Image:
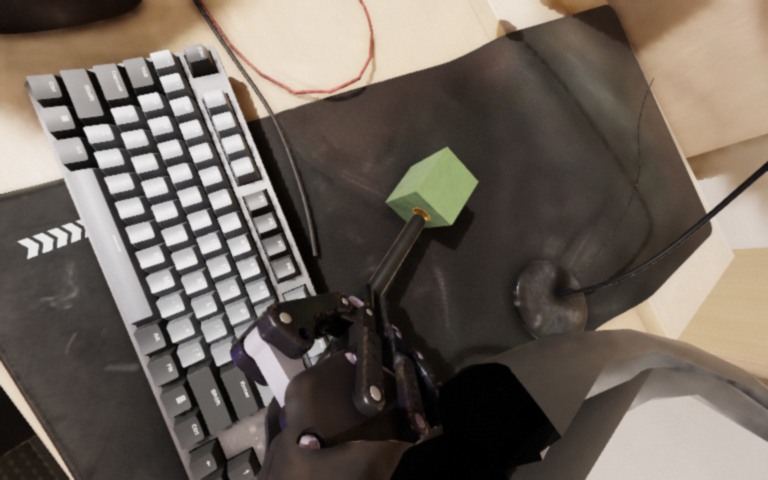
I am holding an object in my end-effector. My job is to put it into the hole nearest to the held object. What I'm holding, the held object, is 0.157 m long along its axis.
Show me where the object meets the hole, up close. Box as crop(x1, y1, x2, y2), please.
crop(360, 170, 460, 270)
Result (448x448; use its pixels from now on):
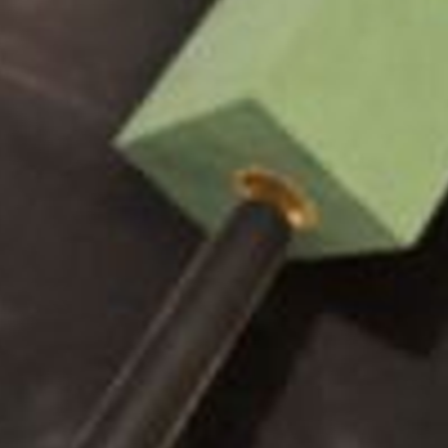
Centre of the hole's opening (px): (276, 198)
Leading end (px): (266, 217)
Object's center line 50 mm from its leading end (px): (148, 403)
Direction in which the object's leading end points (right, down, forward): [0.51, -0.75, 0.41]
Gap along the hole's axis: 3.4 mm
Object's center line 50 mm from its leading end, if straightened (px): (138, 410)
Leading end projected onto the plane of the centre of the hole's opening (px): (274, 205)

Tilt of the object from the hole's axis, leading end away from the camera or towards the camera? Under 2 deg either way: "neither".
Away

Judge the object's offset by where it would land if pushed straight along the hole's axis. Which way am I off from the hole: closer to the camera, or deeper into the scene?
Deeper into the scene.

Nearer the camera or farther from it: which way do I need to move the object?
Nearer the camera.

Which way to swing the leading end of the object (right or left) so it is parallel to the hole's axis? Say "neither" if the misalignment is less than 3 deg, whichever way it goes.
neither
